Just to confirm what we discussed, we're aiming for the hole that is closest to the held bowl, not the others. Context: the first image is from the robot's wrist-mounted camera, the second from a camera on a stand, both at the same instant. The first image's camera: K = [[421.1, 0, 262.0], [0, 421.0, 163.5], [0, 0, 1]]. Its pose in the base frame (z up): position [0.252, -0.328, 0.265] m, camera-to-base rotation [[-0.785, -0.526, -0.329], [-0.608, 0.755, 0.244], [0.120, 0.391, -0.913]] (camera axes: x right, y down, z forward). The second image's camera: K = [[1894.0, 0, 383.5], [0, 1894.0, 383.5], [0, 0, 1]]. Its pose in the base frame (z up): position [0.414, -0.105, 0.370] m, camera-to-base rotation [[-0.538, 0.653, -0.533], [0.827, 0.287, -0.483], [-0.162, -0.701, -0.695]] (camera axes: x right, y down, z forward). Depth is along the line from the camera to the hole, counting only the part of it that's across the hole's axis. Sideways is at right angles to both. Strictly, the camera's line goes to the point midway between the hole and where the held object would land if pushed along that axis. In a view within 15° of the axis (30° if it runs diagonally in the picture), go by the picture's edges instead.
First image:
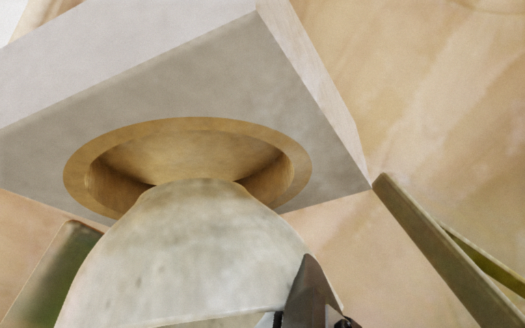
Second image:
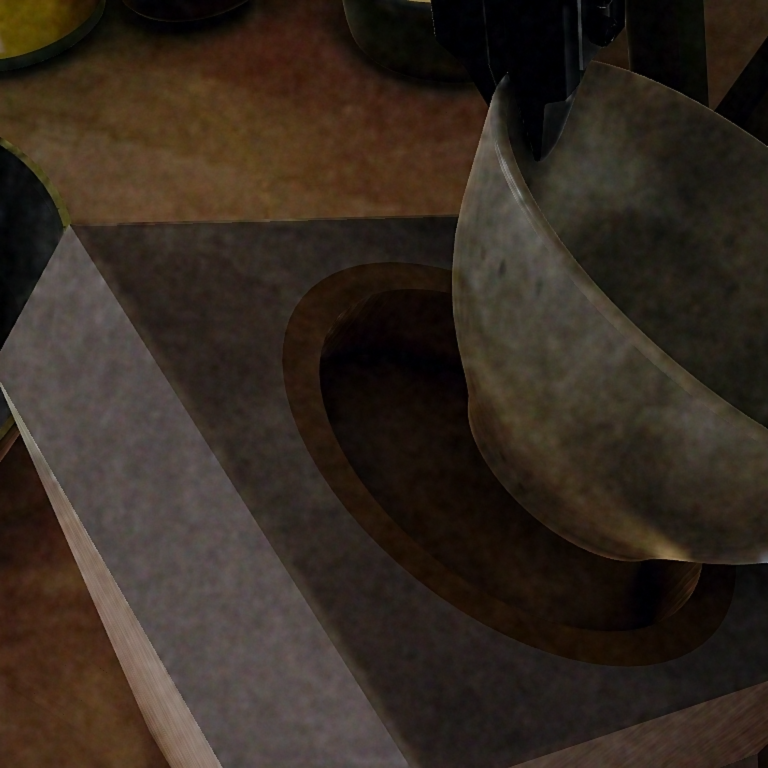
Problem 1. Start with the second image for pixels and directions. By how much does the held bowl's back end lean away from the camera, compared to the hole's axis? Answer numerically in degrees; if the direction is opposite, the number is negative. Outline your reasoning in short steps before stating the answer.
If it were straight, the held bowl would be seen about 57° from end-on
It's seen about 61° from end-on
Its back end leans 61 - 57 = 4° away from the camera, so its leading end points towards the camera
So: +4

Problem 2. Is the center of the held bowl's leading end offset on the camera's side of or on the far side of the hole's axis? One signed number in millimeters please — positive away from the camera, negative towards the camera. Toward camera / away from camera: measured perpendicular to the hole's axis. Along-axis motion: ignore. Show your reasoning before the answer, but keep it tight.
The second image: leading end at (571, 463), hole at (517, 449)
The first image: leading end at (193, 199), hole at (193, 185)
Let g be the gap along the axis, d the offset away from the second image's camera, and s the offset to the right in the second image
s ≈ 10.0 mm
In the second image it looks 4.5 mm out along the axis: 0.83 g + 0.55 d - 0.01 s = 4.5
In the first image it looks -0.4 mm across the axis (right is positive): 0.85 d - 0.52 s = -0.4
Solving: g = 1.8 mm, d = 5.6 mm
So: +5.6

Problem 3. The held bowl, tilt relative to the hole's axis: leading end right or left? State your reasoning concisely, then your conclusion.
Leading end at (571, 463)
50 mm back along its center line: (728, 286)
If it were straight, that would be at (719, 287)
The difference has a component of 7.3 px right
At about 5.49 px/mm, that's 7.3 / 5.49 = 1.3 mm
Its back end leans asin(1.3 / 50) = 1° that way, so its leading end points left
So: Left
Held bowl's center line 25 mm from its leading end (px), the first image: (197, 254)
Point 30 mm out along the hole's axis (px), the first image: (196, 252)
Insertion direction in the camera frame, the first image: [-0.11, -0.88, 0.47]
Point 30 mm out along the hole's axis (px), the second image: (601, 345)
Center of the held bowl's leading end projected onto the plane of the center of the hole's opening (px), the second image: (566, 469)
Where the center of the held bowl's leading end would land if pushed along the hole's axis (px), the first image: (193, 196)
